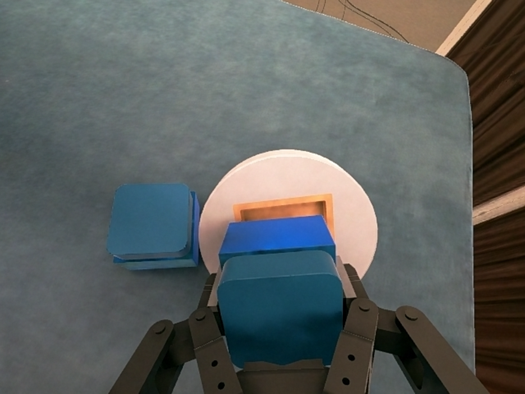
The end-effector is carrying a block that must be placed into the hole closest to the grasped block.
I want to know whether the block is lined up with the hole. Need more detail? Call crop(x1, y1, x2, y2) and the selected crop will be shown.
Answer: crop(160, 174, 380, 394)
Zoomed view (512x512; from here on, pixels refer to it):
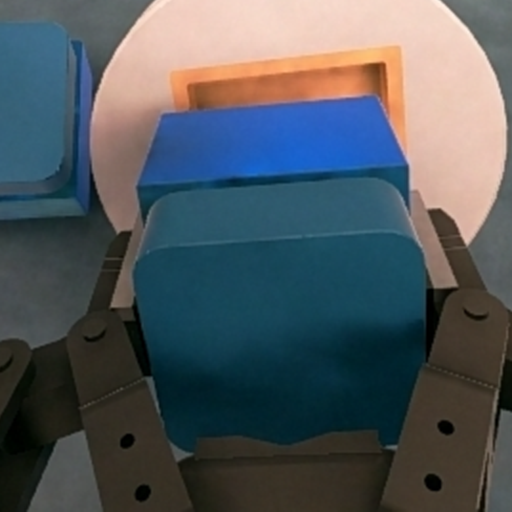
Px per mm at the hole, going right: 3.0
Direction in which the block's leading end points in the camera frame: [0.03, -0.35, 0.94]
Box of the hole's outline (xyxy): [185, 61, 396, 248]
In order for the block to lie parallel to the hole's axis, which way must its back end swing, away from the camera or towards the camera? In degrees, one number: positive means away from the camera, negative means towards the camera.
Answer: -1
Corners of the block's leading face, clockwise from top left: (159, 113), (379, 94), (385, 274), (189, 287)
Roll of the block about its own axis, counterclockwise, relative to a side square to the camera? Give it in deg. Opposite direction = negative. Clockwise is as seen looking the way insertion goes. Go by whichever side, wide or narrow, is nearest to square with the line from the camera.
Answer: 3
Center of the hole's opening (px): (295, 161)
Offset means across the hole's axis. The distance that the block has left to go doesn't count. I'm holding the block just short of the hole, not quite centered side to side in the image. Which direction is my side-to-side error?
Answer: Leftward.
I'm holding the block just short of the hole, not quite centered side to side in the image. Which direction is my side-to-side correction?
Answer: Rightward.
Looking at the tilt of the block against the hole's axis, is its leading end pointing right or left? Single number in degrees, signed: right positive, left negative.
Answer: 0
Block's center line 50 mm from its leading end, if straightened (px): (282, 323)
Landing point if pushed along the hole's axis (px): (276, 163)
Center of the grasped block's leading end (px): (277, 197)
